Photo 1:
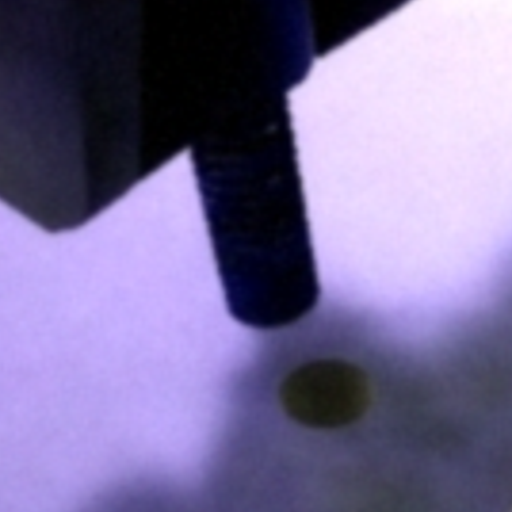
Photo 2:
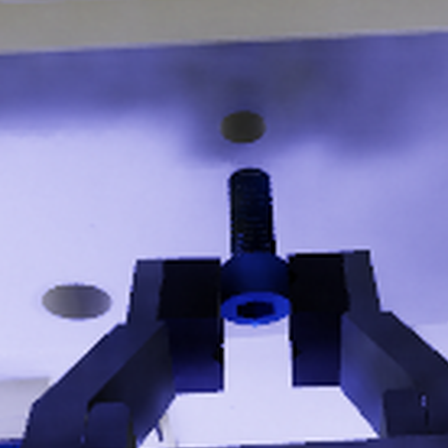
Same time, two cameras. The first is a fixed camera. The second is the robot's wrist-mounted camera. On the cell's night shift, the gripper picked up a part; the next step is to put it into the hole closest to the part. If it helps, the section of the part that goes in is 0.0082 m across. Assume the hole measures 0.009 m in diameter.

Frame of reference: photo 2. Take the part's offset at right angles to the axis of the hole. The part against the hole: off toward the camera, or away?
away
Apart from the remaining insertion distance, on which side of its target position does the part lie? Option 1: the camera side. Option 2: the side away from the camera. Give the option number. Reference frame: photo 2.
2
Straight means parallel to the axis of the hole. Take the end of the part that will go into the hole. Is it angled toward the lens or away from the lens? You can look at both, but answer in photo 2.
Toward the lens
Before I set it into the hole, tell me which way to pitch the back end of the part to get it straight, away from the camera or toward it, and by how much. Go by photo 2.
Toward the camera by 4°
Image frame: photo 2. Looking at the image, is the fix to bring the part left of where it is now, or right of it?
The fix is to bring it left.
